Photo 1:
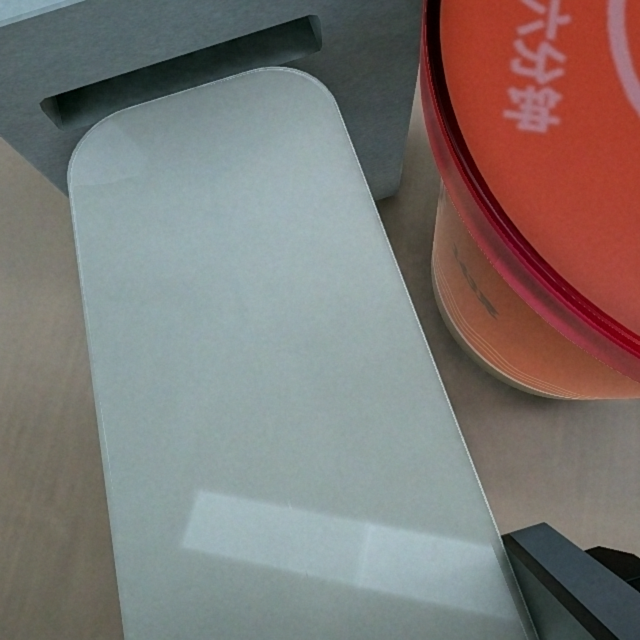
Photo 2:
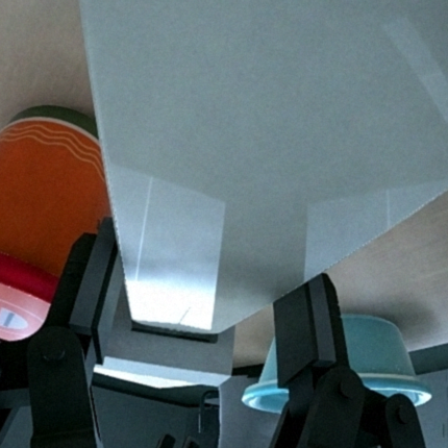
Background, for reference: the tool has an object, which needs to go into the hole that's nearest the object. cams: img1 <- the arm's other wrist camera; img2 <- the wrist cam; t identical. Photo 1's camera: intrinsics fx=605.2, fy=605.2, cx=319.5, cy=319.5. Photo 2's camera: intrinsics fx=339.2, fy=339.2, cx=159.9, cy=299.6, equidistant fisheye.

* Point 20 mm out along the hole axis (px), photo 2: [177, 317]
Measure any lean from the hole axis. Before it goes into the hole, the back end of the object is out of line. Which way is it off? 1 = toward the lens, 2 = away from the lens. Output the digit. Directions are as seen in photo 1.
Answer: 1
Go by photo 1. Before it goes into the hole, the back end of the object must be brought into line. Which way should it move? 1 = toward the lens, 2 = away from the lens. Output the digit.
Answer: 2
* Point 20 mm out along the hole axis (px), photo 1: [213, 166]
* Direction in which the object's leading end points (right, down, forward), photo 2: [-0.05, 0.22, 0.97]
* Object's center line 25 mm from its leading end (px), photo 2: [179, 316]
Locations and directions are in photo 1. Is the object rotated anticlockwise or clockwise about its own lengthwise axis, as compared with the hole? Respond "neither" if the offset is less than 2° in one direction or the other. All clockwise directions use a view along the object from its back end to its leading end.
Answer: neither
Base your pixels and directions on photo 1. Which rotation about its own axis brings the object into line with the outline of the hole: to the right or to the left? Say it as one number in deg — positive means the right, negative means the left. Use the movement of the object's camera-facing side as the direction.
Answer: 1
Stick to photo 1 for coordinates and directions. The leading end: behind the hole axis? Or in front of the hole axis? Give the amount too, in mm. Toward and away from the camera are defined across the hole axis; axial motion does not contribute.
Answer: 1.7 mm behind
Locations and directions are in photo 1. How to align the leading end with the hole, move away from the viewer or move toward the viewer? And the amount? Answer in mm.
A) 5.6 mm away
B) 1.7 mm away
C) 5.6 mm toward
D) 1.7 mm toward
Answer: D
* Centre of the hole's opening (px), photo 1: [185, 74]
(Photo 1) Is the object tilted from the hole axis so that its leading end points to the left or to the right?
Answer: Right
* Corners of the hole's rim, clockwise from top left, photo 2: [130, 313], [218, 327], [217, 344], [126, 330]
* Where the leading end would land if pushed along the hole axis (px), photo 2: [174, 326]
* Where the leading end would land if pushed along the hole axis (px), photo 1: [186, 80]
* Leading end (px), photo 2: [175, 323]
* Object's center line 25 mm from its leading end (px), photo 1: [218, 204]
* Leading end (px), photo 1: [192, 99]
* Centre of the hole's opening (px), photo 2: [173, 328]
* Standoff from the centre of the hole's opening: 4.2 mm
